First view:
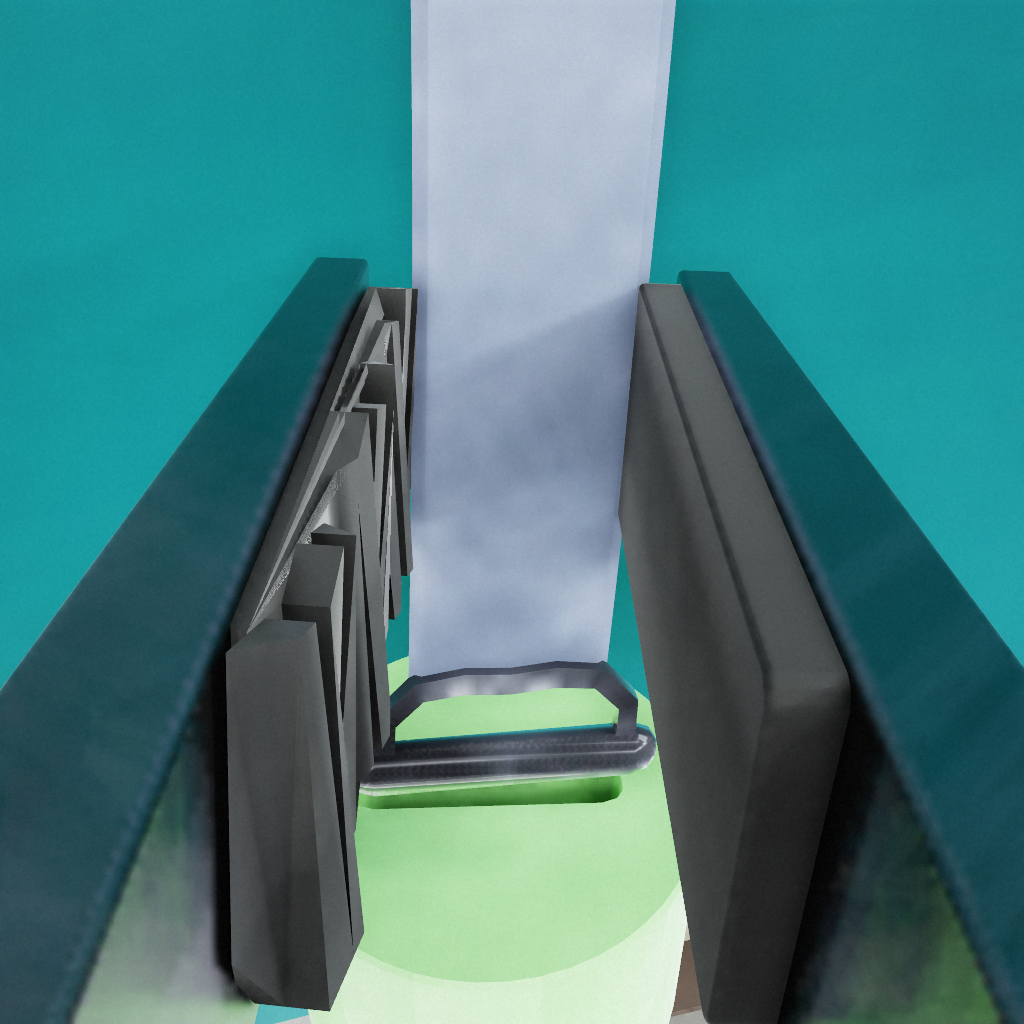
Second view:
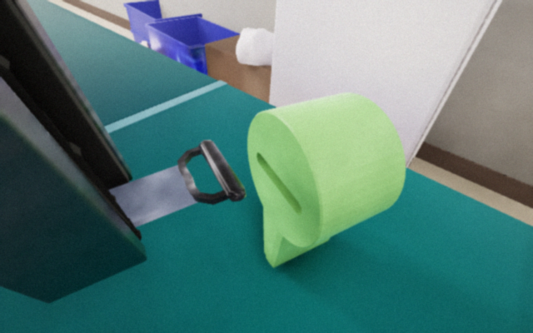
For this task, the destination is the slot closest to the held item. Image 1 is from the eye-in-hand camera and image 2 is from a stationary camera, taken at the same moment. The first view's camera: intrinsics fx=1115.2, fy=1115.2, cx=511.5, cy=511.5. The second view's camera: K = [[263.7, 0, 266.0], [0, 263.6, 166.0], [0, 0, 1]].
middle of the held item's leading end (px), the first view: (503, 779)
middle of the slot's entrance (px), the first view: (487, 787)
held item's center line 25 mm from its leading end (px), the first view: (500, 534)
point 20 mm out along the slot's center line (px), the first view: (485, 650)
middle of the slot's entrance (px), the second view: (276, 181)
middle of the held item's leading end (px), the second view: (227, 163)
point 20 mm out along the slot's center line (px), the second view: (218, 201)
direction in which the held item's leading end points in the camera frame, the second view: [0.88, -0.39, 0.28]
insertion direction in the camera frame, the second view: [0.88, -0.28, 0.38]
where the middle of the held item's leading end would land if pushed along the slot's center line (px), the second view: (277, 149)
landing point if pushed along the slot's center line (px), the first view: (504, 886)
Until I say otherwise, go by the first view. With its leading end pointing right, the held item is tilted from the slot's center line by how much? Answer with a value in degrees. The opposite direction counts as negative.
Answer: 0
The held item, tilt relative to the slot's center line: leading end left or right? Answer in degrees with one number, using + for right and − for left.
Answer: 0
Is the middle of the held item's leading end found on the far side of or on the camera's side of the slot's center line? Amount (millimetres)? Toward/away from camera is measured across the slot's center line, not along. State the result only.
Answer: 12.2 mm to the camera's side
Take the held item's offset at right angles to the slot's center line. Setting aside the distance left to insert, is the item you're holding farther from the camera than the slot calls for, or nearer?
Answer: Nearer
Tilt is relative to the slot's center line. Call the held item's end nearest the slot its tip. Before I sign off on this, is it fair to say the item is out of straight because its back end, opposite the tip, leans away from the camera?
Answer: Yes
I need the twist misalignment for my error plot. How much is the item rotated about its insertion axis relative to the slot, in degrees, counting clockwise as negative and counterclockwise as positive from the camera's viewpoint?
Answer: 4°
